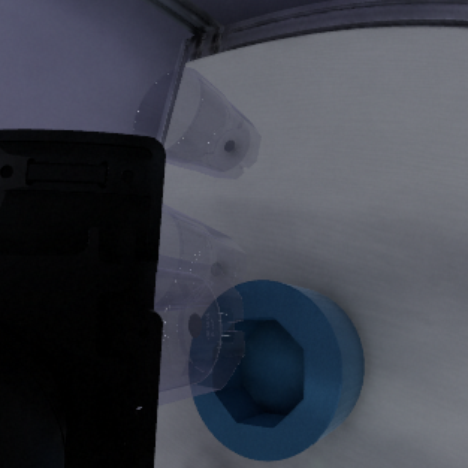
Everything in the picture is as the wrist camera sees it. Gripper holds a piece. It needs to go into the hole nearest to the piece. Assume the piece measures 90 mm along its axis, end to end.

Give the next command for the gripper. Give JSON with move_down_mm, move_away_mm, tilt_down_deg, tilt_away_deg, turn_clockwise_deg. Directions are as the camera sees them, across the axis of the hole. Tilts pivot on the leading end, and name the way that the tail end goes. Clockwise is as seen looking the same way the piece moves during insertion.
{"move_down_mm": 28.0, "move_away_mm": 10.5, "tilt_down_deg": 0, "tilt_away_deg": -15, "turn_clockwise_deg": 0}
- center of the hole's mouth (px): (254, 372)
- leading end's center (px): (206, 328)
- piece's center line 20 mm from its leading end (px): (172, 329)
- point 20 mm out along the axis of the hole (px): (237, 375)
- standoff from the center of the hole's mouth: 58.7 mm
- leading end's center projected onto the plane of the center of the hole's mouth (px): (264, 329)
